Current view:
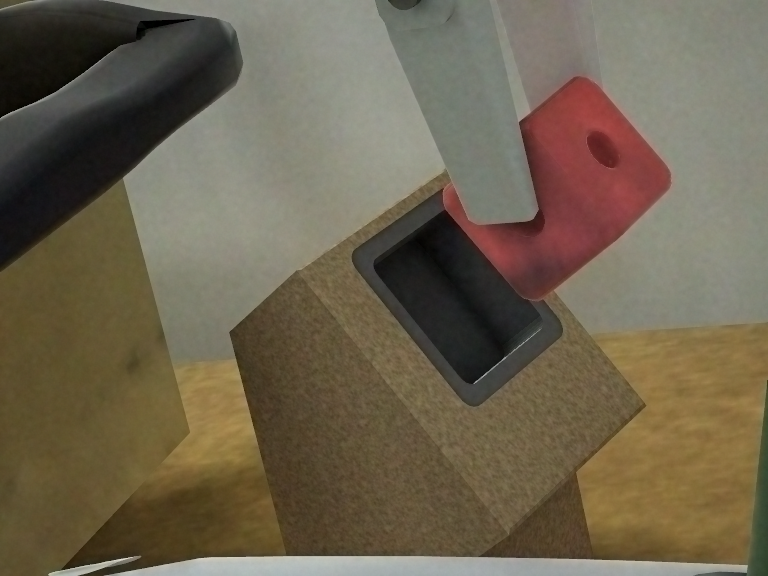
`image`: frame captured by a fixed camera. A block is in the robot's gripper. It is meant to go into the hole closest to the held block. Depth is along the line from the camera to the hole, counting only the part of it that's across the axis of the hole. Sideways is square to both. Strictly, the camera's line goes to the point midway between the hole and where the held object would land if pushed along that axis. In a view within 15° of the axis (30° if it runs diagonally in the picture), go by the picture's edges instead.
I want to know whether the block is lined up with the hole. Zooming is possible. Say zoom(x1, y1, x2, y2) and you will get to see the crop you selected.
zoom(150, 116, 610, 576)
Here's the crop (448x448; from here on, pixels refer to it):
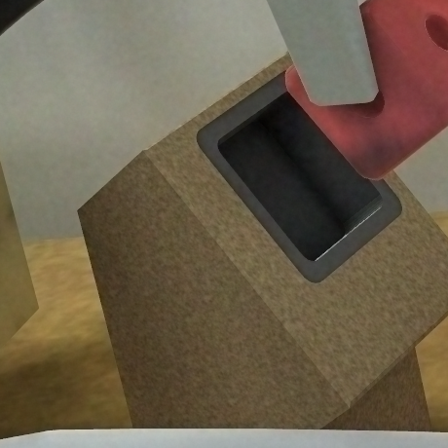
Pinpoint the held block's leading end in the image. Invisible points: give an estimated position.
[352, 107]
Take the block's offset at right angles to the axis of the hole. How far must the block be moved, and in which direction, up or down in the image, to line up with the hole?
4.3 mm down
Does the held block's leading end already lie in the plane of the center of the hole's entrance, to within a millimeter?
No
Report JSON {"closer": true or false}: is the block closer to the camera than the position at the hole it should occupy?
{"closer": true}
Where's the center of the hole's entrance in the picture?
[301, 173]
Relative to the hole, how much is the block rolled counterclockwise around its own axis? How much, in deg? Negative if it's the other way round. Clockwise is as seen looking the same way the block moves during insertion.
3
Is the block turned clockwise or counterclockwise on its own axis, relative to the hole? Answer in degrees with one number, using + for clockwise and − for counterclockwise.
-3
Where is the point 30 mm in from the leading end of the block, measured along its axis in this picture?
[433, 39]
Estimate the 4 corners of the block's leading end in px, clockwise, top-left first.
[274, 82], [339, 29], [427, 131], [366, 189]
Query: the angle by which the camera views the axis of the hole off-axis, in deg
50°
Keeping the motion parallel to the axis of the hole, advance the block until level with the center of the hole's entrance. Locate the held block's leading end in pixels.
[288, 161]
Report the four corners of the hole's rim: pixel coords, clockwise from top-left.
[212, 143], [293, 86], [387, 202], [310, 265]
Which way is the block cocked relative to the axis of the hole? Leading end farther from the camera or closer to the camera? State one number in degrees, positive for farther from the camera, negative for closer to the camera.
-1
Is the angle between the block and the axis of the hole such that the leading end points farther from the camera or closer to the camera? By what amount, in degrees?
Closer, 1°
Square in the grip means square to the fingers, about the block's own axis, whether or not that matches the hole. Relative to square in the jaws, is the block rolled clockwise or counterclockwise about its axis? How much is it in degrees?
0°
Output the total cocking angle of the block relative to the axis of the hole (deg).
1°
